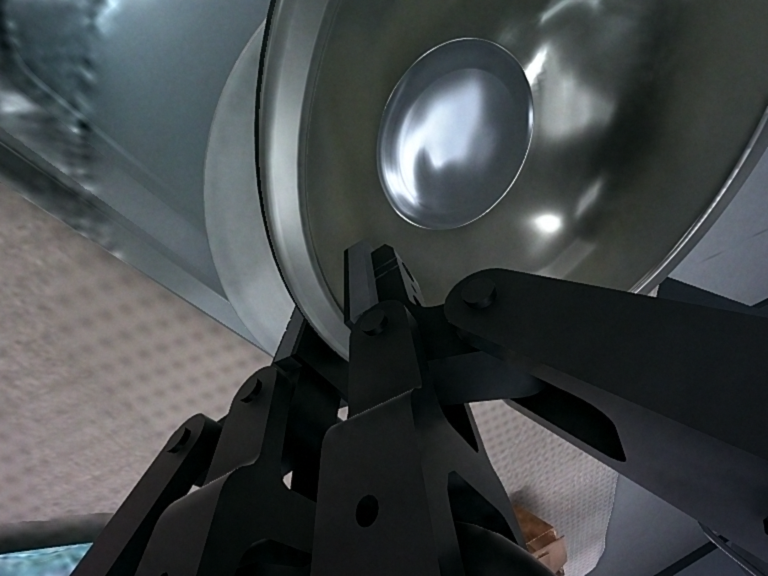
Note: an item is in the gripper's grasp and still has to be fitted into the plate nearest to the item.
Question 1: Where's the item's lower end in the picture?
[457, 147]

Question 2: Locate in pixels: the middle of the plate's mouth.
[446, 231]

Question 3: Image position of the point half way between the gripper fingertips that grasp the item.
[354, 288]

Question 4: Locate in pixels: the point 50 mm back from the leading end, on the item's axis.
[561, 186]

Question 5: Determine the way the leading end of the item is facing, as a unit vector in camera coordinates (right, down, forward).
[-0.32, -0.54, 0.78]

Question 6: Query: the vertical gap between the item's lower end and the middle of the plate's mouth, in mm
6.1 mm

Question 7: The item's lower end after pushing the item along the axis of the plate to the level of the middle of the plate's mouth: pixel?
[449, 147]

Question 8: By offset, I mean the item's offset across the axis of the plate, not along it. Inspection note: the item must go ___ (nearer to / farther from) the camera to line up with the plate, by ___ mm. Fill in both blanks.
Farther from, 11.8 mm

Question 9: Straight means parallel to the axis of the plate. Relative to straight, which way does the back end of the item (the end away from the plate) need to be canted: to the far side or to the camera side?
Camera side

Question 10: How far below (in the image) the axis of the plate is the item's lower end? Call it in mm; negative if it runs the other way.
-31.2

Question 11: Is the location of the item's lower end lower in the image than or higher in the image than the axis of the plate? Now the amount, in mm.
Higher, 31.2 mm

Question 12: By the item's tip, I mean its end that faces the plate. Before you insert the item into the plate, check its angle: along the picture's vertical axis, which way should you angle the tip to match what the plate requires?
Down
